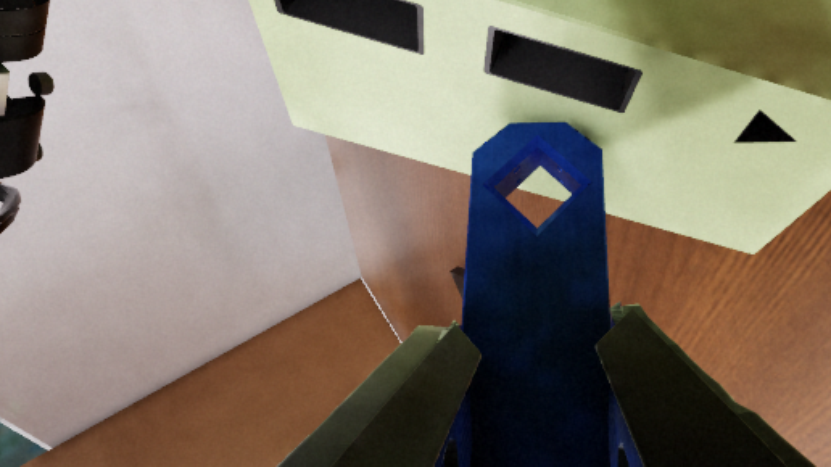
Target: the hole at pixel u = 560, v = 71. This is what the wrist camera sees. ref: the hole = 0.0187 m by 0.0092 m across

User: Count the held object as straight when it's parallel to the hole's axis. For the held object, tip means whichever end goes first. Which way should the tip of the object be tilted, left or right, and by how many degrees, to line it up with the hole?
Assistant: Right, 14 degrees
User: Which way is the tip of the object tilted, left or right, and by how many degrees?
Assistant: Left, 14 degrees
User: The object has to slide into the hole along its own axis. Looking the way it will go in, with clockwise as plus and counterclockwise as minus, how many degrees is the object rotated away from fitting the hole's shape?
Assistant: -10°
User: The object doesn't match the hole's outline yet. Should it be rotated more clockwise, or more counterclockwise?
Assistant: It should be rotated more clockwise.
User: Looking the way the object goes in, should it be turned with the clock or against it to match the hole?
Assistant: With it
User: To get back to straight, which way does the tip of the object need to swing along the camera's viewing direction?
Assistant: Away from the camera
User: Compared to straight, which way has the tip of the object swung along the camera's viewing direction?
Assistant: Toward the camera
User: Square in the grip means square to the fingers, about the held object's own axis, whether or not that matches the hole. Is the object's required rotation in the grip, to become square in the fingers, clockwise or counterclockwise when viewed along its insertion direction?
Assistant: Clockwise
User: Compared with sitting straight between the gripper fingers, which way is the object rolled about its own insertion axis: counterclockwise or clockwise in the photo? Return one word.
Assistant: counterclockwise
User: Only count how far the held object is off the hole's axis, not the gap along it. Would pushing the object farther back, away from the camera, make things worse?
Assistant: Yes
